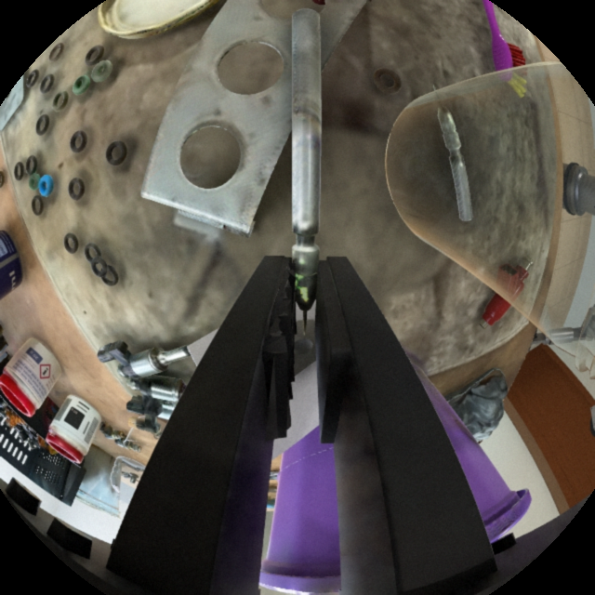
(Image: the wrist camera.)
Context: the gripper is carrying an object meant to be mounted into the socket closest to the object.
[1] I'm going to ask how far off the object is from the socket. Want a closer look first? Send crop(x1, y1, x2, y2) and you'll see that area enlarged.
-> crop(230, 260, 360, 390)
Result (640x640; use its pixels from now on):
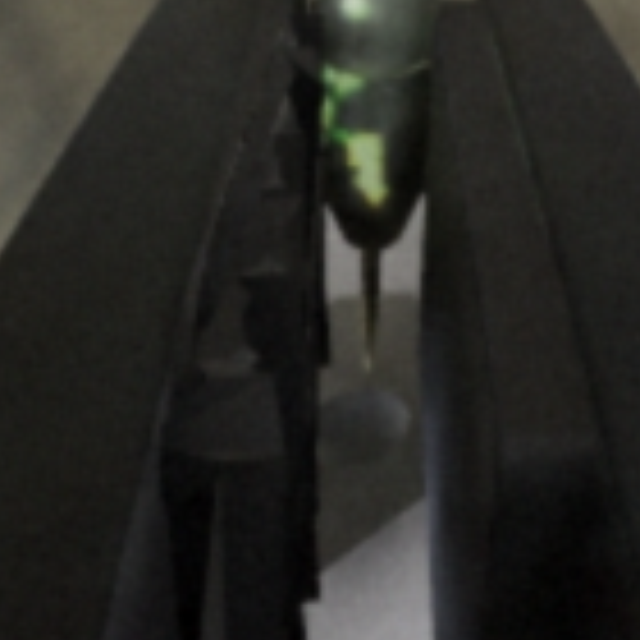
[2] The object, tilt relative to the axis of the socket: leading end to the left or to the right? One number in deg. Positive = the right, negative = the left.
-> -12
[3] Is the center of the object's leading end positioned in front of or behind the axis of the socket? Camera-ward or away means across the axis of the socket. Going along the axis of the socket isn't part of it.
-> behind
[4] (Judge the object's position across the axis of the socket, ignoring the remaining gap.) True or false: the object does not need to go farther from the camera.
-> True
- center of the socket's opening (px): [354, 427]
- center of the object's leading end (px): [369, 374]
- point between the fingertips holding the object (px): [370, 186]
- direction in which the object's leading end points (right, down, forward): [0.00, 0.86, 0.50]
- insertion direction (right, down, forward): [0.22, 0.84, 0.50]
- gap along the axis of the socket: 3 mm
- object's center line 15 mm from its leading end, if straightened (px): [323, 201]
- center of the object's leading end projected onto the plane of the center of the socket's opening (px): [377, 404]
